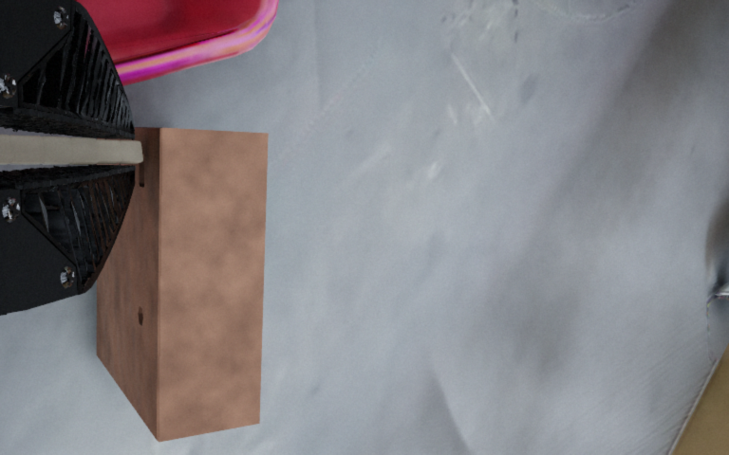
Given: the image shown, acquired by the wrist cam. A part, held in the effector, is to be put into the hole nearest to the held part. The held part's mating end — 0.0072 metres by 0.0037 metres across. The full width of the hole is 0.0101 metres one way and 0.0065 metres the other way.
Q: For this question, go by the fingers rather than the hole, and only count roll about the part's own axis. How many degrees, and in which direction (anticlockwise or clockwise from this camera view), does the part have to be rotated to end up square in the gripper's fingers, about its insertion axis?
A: 12°, clockwise
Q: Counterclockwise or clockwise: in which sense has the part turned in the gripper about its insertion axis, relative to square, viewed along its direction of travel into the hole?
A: Counterclockwise
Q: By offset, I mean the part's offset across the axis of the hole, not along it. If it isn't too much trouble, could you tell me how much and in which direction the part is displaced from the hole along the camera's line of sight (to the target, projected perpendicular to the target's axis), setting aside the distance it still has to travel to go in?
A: 2.8 mm toward the camera
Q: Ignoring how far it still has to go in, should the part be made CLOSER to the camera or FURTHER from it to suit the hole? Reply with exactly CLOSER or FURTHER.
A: FURTHER
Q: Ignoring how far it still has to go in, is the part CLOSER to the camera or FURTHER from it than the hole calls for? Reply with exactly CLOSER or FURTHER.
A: CLOSER
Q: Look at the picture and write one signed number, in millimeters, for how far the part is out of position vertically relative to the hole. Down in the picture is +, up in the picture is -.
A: -5.3 mm
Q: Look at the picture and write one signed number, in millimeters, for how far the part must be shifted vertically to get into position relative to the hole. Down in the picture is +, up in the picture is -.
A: +5.3 mm
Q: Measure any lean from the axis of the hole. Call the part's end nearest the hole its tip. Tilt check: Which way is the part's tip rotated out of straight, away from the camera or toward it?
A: The tip is rotated 18° away from the camera.
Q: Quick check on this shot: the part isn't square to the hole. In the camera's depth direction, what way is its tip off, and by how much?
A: Away from the camera, 18°
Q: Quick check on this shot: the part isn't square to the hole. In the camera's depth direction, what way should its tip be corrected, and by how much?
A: Toward the camera, 18°
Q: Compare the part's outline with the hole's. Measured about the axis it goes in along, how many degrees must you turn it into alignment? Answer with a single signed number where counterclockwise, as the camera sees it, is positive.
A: -14 degrees
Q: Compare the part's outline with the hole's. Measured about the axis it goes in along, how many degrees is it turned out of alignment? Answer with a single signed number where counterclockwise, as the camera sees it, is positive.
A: +14 degrees
